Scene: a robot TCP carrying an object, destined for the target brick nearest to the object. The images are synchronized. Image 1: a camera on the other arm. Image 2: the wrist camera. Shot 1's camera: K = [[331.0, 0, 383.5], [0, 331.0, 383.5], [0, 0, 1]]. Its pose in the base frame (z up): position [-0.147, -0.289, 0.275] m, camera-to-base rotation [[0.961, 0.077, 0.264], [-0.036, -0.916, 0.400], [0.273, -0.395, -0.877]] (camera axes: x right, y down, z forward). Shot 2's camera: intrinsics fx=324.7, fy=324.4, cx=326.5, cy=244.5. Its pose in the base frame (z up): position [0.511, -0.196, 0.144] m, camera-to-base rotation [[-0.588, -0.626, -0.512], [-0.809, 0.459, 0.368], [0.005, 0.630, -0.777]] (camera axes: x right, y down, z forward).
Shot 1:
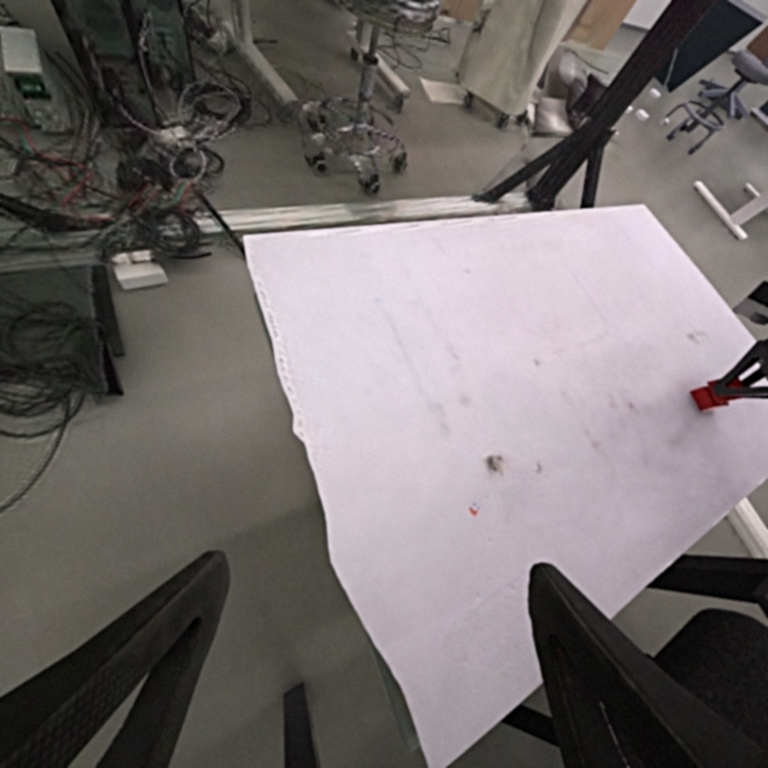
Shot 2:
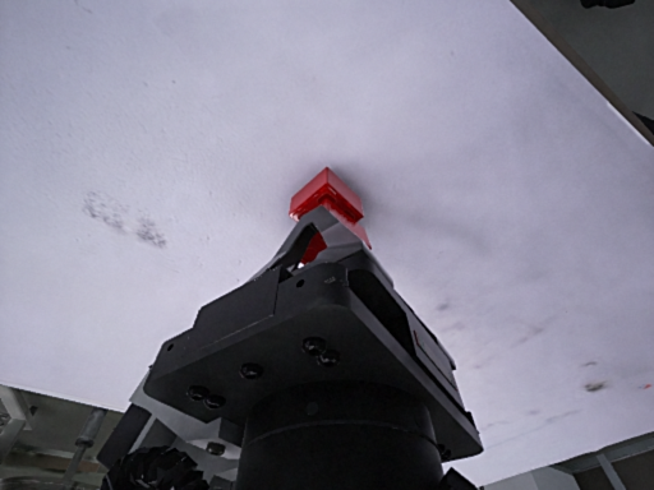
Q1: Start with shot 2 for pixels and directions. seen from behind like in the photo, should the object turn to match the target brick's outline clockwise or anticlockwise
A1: clockwise

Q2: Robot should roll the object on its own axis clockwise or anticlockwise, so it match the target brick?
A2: clockwise

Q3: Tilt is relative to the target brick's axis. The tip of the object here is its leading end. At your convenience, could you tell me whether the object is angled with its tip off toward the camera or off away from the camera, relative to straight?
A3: Away

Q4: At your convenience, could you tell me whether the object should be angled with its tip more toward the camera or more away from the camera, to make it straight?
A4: Toward

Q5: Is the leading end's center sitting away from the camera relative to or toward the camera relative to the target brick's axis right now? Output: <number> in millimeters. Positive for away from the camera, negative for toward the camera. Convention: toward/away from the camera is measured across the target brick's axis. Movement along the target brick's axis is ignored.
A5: +6.7

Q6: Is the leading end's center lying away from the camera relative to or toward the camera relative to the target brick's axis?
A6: away

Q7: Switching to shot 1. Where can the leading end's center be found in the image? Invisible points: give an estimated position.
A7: (718, 391)

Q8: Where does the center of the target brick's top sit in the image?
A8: (718, 395)

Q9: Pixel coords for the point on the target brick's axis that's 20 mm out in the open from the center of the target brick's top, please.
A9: (735, 389)

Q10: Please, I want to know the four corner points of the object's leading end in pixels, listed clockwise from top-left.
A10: (706, 381), (720, 379), (730, 400), (715, 403)

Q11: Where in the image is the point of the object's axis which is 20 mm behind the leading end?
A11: (736, 387)

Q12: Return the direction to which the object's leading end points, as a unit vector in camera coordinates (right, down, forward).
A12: [-0.27, 0.29, 0.92]

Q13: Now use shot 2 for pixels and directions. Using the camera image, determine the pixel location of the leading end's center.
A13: (327, 232)

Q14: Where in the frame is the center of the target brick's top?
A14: (326, 217)

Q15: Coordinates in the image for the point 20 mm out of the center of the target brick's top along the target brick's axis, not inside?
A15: (326, 239)

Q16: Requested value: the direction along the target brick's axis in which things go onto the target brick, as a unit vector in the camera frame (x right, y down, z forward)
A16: [0.00, -0.63, 0.78]

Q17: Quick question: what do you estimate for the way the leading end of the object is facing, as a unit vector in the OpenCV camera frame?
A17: [-0.10, -0.58, 0.81]

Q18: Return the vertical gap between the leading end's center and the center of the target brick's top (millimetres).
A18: 4.6 mm

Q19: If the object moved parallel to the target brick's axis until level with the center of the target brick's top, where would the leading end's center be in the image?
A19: (327, 227)

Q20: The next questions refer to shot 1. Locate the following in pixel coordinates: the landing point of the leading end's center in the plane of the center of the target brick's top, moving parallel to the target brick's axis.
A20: (714, 392)
